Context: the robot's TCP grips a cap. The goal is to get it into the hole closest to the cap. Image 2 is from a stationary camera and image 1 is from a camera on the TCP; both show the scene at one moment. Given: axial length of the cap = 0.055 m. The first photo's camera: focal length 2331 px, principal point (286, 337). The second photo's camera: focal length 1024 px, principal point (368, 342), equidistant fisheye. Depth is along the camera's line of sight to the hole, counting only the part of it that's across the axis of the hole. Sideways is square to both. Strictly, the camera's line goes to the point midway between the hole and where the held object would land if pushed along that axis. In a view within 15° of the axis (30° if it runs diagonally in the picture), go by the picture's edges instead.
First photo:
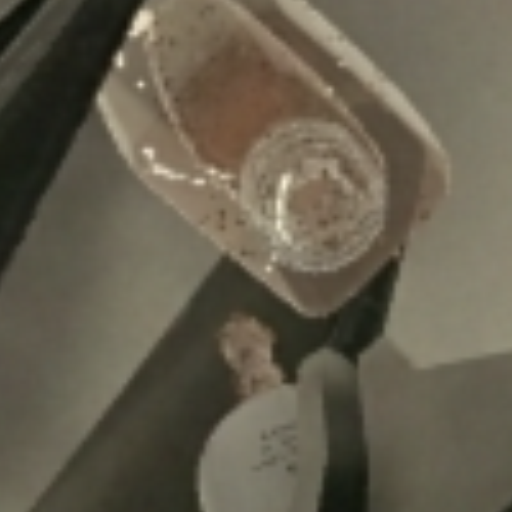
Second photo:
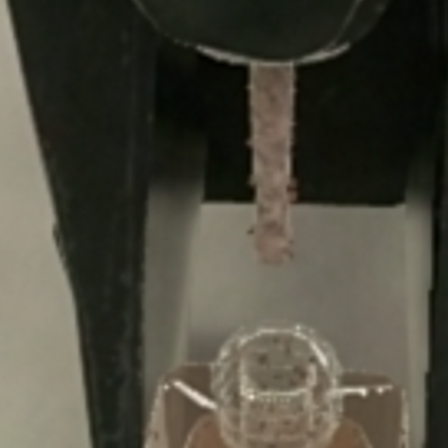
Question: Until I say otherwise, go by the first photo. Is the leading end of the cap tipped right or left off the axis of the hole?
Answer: Right
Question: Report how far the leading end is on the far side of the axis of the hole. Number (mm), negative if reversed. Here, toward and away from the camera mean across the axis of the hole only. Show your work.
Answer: The first photo: leading end at (239, 326), hole at (323, 212)
The second photo: leading end at (275, 261), hole at (277, 359)
Let g be the gap along the axis, d the offset away from the first photo's camera, and s the offset to the right in the first photo
s ≈ -11.0 mm
In the first photo it looks 3.8 mm out along the axis: 0.41 g + 0.91 d + 0.06 s = 3.8
In the second photo it looks 9.5 mm out along the axis: 0.67 g + 0.28 d - 0.69 s = 9.5
Solving: g = 1.0 mm, d = 4.5 mm
Final answer: 4.5
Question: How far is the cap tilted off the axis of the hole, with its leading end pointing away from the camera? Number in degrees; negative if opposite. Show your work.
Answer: If it were straight, the cap would be seen about 26° from end-on
It's seen about 27° from end-on
Its rear end leans 27 - 26 = 1° away from the camera, so its leading end points toward the camera
Final answer: -1
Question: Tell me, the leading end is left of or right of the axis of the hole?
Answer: Left
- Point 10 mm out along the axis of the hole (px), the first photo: (352, 255)
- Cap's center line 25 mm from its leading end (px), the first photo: (292, 468)
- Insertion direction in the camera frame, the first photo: [-0.22, -0.39, 0.90]
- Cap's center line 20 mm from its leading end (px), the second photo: (275, 78)
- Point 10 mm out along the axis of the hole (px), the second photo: (275, 278)
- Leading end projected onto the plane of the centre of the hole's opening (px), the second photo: (275, 268)
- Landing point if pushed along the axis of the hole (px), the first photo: (237, 322)
